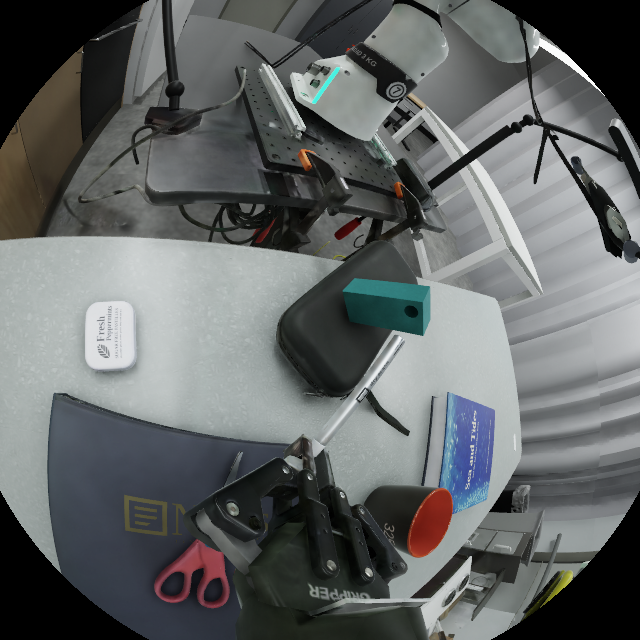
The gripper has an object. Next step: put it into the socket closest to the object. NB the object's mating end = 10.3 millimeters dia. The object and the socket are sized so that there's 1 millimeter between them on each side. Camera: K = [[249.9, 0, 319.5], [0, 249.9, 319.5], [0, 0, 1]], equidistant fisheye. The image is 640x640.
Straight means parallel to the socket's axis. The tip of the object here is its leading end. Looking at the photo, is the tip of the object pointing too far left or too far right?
It's pointing too far right.
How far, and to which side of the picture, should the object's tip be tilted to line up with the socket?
6° to the left
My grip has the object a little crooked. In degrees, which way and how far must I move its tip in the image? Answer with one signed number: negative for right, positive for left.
6°
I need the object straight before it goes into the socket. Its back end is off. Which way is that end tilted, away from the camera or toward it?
Away from the camera.
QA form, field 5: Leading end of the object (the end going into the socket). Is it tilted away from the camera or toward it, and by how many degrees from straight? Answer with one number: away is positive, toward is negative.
-23°
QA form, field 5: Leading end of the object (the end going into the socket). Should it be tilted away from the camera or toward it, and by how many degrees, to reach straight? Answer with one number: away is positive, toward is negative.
23°
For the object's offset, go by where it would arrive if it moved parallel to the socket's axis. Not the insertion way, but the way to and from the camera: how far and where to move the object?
7.7 mm closer to the camera
